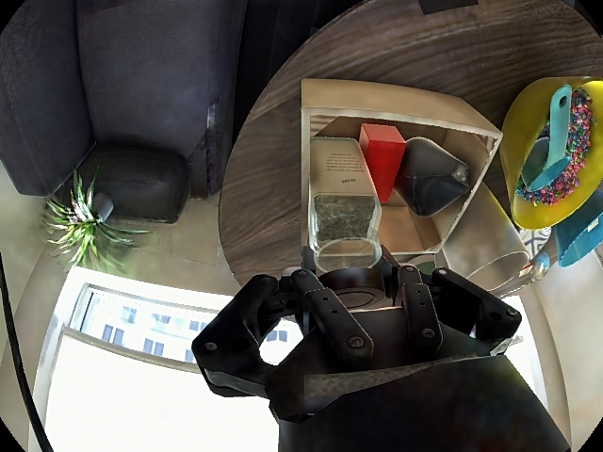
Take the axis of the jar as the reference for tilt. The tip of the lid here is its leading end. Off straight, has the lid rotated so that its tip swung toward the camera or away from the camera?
Toward the camera
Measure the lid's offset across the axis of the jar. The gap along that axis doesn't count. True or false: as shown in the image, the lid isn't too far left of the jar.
False
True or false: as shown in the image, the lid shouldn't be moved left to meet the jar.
True
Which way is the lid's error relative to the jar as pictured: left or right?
Left
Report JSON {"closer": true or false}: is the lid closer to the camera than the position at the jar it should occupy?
{"closer": false}
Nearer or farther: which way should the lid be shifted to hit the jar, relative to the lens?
Nearer
